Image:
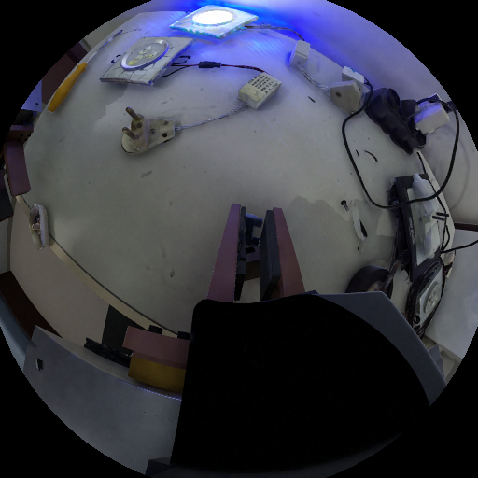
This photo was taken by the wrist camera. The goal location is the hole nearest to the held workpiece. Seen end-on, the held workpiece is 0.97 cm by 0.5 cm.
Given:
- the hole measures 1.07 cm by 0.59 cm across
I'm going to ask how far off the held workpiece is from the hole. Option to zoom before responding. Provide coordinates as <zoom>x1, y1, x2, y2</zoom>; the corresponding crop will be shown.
<zoom>220, 190, 320, 290</zoom>
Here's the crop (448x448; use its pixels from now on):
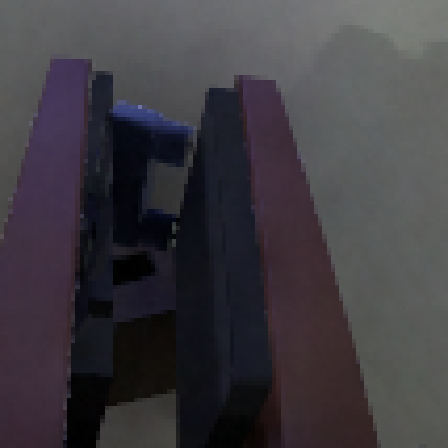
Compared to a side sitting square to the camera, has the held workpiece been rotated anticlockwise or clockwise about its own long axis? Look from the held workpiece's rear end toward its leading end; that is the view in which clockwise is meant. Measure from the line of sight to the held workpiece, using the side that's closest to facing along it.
Clockwise
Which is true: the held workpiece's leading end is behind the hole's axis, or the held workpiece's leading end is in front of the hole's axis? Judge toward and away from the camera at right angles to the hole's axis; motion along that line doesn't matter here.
In front
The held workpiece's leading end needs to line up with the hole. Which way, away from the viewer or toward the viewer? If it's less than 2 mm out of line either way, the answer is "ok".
Away
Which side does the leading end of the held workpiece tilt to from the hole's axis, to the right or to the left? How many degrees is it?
12 degrees left
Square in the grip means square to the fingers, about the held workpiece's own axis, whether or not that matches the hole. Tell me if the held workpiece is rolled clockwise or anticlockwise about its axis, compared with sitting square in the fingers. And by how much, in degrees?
19 degrees clockwise
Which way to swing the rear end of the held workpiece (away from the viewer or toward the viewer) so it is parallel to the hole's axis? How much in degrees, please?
4 degrees away
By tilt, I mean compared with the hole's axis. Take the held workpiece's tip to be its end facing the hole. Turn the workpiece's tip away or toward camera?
toward
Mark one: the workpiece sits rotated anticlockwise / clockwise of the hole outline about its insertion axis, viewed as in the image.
clockwise
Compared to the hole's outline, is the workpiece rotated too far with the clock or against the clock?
with
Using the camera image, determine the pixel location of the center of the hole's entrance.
(116, 271)
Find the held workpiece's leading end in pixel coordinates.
(133, 241)
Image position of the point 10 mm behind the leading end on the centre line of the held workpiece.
(142, 176)
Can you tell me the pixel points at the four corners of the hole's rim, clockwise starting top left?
(74, 267), (147, 250), (158, 275), (83, 293)
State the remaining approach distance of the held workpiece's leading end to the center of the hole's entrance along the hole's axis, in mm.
9 mm
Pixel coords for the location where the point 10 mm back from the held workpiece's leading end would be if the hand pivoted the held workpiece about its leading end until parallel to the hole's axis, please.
(125, 174)
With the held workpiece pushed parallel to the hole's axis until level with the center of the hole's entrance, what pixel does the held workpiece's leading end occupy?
(139, 298)
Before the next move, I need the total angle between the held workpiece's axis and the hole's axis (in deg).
12
